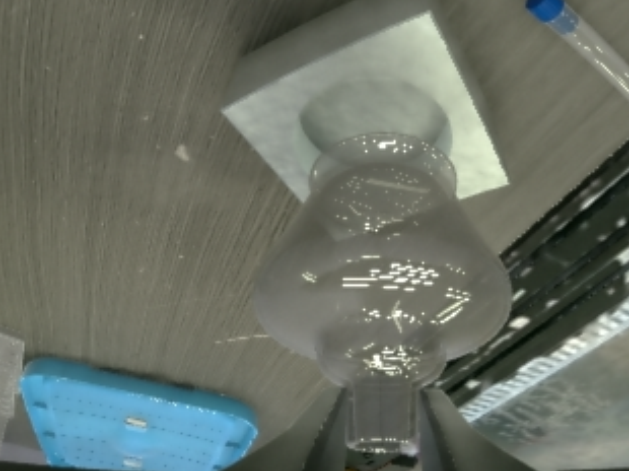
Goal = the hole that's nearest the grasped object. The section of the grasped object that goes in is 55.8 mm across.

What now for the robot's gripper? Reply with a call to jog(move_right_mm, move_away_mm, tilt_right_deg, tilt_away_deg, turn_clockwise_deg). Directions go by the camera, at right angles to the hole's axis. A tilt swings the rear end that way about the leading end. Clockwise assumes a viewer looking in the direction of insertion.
jog(-4.0, 6.8, 1, -10, 0)

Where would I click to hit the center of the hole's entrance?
(372, 143)

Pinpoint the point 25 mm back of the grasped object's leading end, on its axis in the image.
(382, 240)

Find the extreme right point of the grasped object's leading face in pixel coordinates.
(456, 181)

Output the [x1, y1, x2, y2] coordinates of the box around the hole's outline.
[293, 76, 451, 200]

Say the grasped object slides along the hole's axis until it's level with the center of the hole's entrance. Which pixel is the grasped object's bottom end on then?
(383, 129)

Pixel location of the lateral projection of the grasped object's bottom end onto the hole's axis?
(371, 193)
